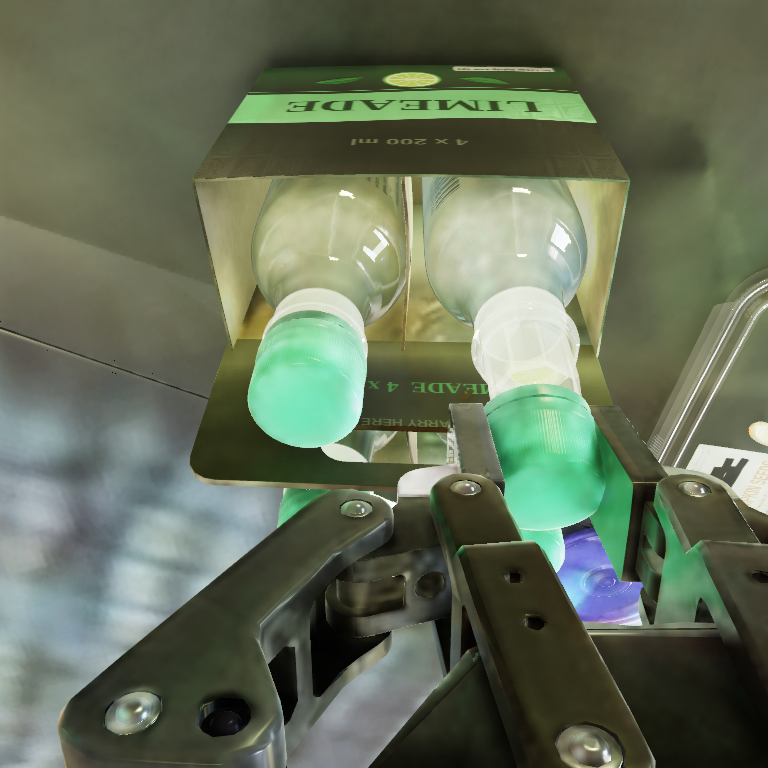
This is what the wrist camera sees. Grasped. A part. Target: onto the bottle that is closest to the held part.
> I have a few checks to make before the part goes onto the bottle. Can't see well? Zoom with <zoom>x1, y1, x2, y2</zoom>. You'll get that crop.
<zoom>440, 320, 680, 560</zoom>
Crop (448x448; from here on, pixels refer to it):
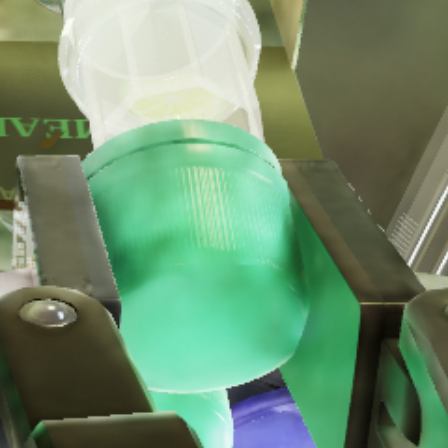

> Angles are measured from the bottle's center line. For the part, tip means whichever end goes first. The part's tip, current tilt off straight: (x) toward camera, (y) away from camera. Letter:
x

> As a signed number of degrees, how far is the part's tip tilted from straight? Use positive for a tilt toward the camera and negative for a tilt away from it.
+9°
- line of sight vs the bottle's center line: 40°
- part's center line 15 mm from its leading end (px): (190, 292)

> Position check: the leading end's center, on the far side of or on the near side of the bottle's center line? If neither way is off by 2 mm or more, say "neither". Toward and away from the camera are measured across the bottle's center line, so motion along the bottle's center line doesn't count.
far side
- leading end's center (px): (173, 190)

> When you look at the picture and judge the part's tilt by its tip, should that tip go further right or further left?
The tip should go further left.

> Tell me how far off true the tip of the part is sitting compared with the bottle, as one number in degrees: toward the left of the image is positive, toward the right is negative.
-2°
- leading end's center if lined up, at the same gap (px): (181, 158)
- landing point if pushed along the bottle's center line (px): (171, 179)
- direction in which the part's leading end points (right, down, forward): [0.01, -0.72, 0.69]
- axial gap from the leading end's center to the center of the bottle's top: 2.1 mm
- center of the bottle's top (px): (179, 147)
